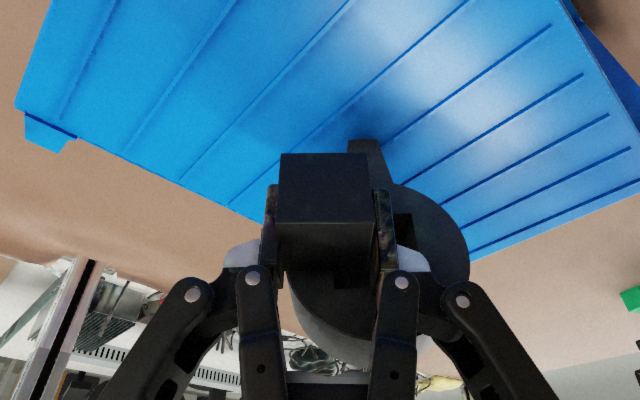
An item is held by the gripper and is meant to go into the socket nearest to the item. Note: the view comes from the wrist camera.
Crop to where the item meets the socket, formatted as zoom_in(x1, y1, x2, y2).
zoom_in(180, 0, 560, 380)
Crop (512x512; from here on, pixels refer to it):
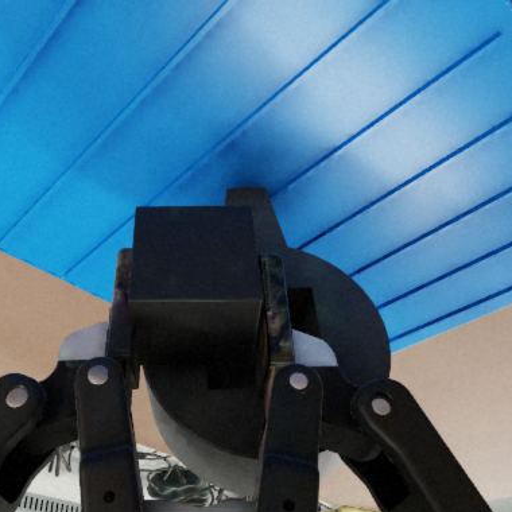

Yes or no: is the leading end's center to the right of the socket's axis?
no

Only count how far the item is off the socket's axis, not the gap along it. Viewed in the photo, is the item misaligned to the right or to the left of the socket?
Left
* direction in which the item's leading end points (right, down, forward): [0.01, 0.63, 0.78]
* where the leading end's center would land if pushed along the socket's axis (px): (194, 321)

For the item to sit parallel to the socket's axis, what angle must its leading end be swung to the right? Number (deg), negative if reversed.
2

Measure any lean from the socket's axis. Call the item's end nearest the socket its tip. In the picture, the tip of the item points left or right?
left

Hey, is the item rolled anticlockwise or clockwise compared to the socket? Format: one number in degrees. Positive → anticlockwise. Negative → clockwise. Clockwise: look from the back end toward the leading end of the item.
0
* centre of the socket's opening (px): (263, 335)
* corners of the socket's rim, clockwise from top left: (204, 290), (311, 287), (330, 386), (207, 389)

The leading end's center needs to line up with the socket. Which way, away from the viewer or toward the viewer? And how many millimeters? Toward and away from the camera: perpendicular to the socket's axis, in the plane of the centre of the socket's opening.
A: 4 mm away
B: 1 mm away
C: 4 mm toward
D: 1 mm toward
C

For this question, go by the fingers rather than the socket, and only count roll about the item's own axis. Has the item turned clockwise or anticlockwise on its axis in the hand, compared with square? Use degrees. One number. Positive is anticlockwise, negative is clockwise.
1
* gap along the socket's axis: 2 mm
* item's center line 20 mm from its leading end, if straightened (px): (192, 282)
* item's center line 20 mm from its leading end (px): (194, 282)
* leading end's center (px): (194, 318)
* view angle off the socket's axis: 32°

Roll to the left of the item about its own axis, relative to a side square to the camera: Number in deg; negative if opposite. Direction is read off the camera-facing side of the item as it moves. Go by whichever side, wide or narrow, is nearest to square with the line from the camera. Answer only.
-1
